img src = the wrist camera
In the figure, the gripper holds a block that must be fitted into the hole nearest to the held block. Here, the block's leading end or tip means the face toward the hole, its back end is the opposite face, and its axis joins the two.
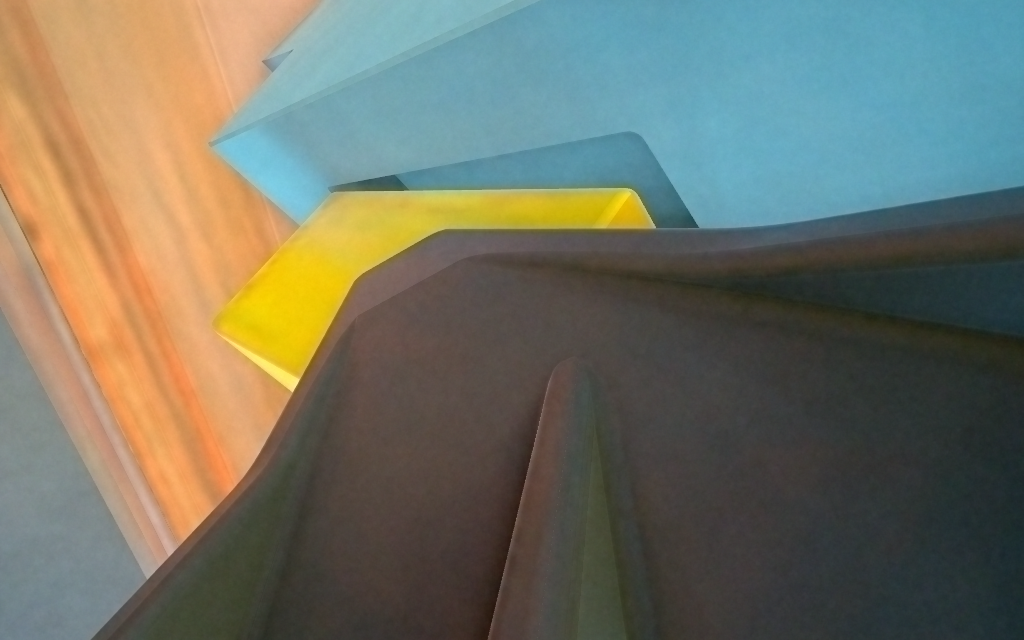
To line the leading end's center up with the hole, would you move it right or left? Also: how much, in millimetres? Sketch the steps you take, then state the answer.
Leading end at (504, 266), hole at (509, 251)
Gap along the axis ≈ 2.6 mm
Pushed straight in, it lands at (513, 251)
Its miss has a component of 4.3 px right
Scale that way ≈ 7.42 px/mm
Offset = 4.3 / 7.42 = 0.6 mm
So: left, 0.6 mm
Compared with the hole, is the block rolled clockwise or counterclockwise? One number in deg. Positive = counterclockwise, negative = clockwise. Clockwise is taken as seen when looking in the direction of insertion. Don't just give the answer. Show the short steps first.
Across its leading end, its midline runs from (440, 185) to (556, 333)
Matched to the hole, that would run from (437, 185) to (559, 334)
So it's rolled about 2° clockwise
So: -2
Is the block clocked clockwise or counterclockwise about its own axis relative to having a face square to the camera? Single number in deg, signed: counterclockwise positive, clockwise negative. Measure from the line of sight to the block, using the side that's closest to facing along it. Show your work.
Across its leading end, its midline runs from (440, 185) to (556, 333)
Square to the camera, that would run from (417, 199) to (589, 332)
So it's rolled about 33° clockwise
So: -33
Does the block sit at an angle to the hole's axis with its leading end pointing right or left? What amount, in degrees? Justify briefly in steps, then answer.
Leading end at (504, 266)
10 mm back along its center line: (460, 324)
If it were straight, that would be at (465, 327)
The difference has a component of 6.2 px left
At about 7.82 px/mm, that's 6.2 / 7.82 = 0.8 mm
Its back end leans asin(0.8 / 10) = 5° that way, so its leading end points right
So: right, 5 deg
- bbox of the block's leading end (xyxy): [333, 180, 744, 377]
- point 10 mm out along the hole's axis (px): (471, 310)
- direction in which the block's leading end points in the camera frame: [0.56, -0.76, 0.33]
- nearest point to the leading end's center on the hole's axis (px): (499, 265)
